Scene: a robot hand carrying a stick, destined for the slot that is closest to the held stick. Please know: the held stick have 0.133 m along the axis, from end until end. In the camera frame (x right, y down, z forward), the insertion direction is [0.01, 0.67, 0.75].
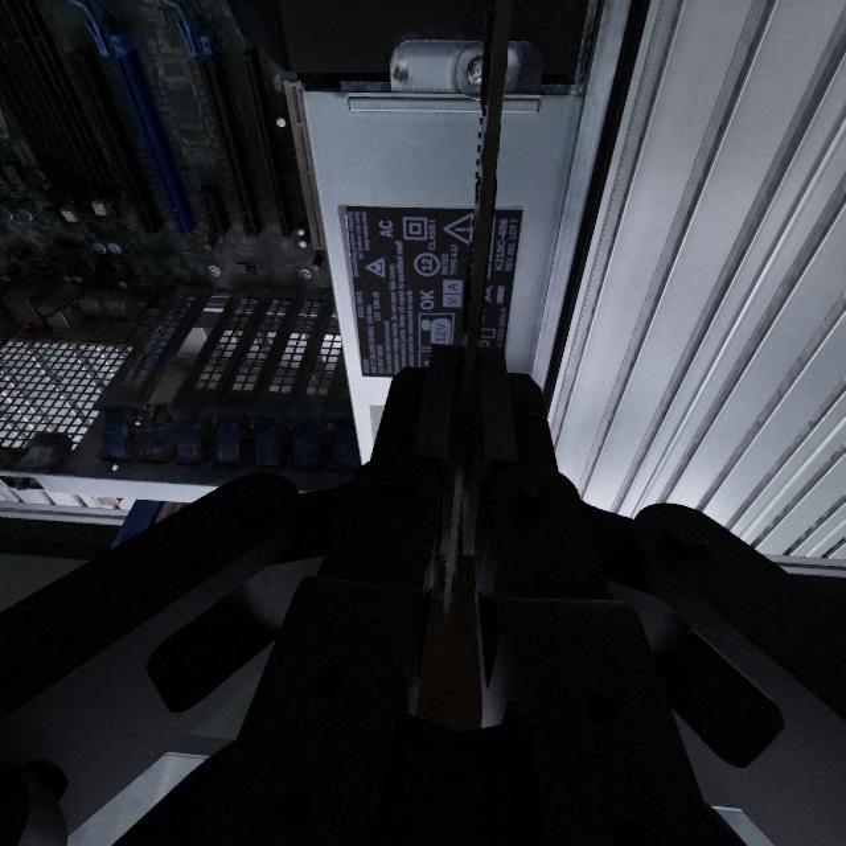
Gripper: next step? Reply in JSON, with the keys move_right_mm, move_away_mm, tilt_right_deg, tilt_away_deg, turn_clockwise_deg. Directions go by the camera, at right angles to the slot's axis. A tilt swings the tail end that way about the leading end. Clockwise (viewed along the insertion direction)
{"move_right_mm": -0.3, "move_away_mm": 9.3, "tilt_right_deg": -1, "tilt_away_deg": -6, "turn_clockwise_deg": 0}
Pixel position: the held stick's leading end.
(448, 563)
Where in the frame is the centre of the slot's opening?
(448, 541)
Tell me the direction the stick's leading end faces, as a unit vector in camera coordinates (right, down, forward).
[-0.02, 0.74, 0.67]
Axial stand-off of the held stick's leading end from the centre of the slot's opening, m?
0.004 m
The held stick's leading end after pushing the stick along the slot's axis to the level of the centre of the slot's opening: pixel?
(447, 569)
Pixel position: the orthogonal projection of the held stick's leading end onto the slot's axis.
(448, 534)
